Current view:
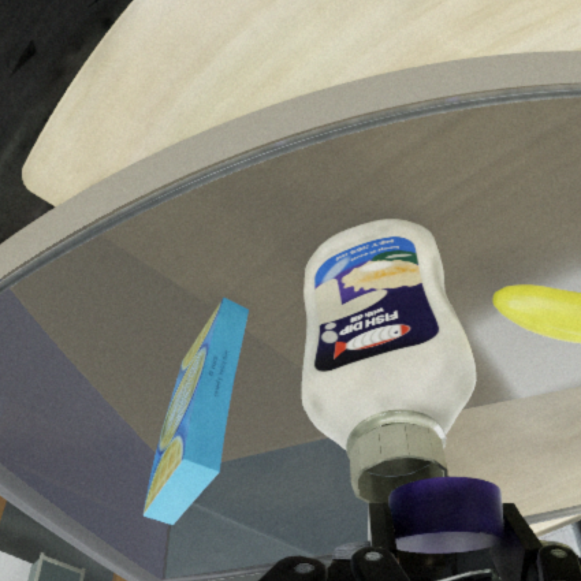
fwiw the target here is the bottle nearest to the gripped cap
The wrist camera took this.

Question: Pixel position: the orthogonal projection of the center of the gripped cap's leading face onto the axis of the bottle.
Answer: (403, 504)
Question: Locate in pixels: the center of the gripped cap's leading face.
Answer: (444, 494)
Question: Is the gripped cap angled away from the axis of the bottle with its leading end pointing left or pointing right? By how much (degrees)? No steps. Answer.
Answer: right, 6 degrees
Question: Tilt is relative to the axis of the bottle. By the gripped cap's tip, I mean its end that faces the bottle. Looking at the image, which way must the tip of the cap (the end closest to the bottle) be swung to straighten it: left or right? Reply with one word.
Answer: left
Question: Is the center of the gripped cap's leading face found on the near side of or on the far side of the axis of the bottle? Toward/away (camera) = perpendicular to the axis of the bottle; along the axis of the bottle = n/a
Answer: near side
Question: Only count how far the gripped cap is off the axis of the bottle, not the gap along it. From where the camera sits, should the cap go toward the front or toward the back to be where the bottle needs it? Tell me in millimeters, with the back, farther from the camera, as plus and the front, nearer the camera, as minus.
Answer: +2.3 mm
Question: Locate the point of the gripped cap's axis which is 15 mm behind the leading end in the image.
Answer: (445, 536)
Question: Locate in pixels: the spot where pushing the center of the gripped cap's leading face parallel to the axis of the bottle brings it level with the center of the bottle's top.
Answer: (440, 474)
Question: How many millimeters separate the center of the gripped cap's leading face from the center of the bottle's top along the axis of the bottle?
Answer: 8.7 mm
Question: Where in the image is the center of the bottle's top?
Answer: (400, 484)
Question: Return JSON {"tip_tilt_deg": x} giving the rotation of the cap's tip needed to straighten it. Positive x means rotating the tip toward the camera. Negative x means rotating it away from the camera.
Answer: {"tip_tilt_deg": -13}
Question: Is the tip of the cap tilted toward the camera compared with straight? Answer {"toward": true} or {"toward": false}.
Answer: {"toward": true}
